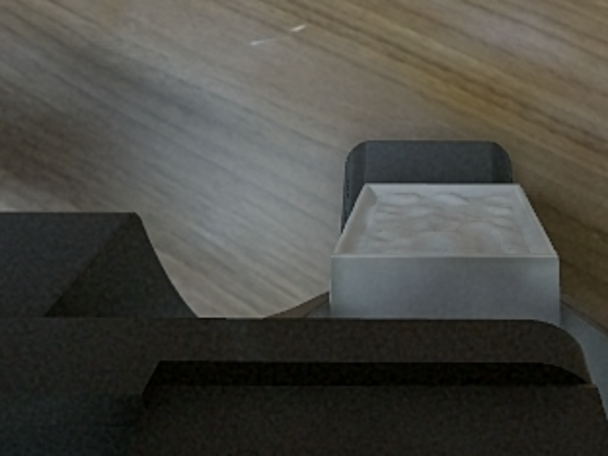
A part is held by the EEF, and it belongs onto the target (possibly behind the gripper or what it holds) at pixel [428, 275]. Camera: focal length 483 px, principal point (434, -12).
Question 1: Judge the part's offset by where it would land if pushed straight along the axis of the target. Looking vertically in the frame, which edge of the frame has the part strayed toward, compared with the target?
The top edge
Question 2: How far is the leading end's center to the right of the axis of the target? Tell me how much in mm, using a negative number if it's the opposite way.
4
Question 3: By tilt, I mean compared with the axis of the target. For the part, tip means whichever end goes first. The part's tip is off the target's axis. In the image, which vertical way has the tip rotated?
Up
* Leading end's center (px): (442, 265)
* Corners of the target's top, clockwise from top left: (362, 139), (496, 140), (508, 438), (345, 442)
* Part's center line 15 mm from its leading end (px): (442, 289)
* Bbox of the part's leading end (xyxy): [361, 183, 522, 349]
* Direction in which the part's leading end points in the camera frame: [0.00, 0.08, 1.00]
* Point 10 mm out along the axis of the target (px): (430, 281)
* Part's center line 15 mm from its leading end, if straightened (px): (445, 273)
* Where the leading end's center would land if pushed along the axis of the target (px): (440, 260)
